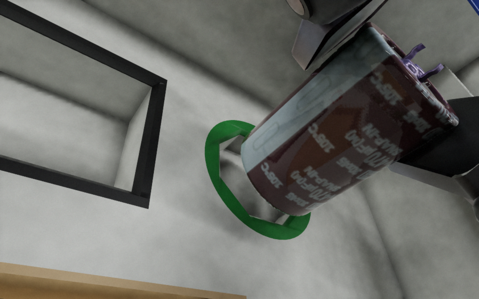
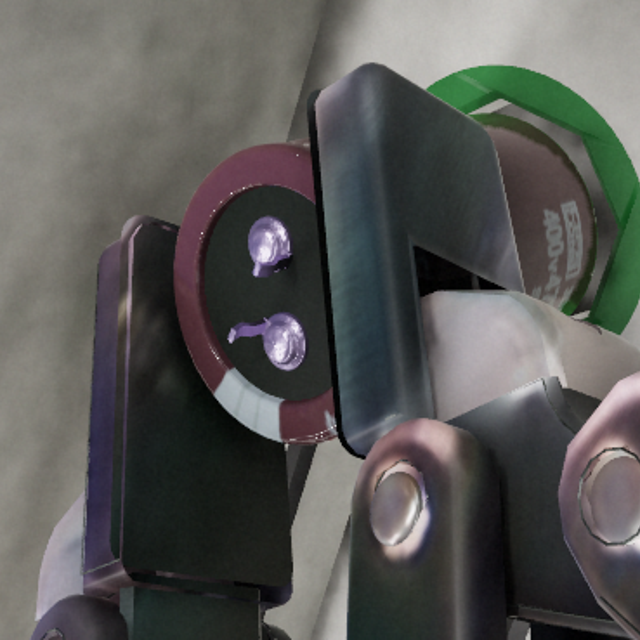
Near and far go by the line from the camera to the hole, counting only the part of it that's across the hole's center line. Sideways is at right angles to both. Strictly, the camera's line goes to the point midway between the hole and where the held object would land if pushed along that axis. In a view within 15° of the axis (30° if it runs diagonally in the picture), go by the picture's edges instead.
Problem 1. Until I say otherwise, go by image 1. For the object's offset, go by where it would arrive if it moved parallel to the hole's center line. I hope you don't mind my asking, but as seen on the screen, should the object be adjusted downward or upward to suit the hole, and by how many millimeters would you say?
Upward, 2.6 mm

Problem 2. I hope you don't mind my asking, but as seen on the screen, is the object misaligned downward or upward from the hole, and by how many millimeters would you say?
Downward, 2.6 mm

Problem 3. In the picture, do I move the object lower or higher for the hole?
Move it higher in the picture.
